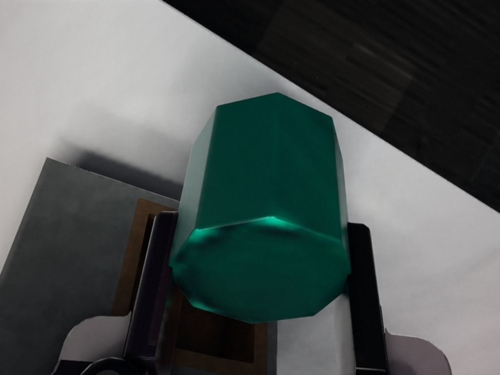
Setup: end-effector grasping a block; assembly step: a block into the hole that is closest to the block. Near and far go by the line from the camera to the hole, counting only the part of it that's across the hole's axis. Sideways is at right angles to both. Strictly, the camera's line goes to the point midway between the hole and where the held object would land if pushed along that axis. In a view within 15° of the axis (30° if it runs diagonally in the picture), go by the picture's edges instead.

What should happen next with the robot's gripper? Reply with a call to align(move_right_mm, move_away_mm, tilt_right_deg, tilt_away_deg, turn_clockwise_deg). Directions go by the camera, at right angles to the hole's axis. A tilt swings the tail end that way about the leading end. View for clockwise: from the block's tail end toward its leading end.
align(0.3, 4.3, 1, -1, -3)
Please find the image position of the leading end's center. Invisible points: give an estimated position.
(229, 248)
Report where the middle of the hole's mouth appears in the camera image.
(198, 285)
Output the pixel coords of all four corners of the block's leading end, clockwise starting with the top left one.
(206, 181), (264, 204), (256, 327), (185, 305)
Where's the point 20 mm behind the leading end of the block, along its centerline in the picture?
(266, 206)
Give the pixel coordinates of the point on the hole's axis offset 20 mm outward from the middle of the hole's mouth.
(226, 254)
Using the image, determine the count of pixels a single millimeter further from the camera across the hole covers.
2.7
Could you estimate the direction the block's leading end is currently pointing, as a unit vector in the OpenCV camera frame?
[-0.46, 0.58, 0.67]
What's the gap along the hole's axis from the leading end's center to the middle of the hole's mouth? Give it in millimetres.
27.9 mm
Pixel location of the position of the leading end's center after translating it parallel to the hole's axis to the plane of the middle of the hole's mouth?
(189, 294)
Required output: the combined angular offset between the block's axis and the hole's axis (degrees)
1
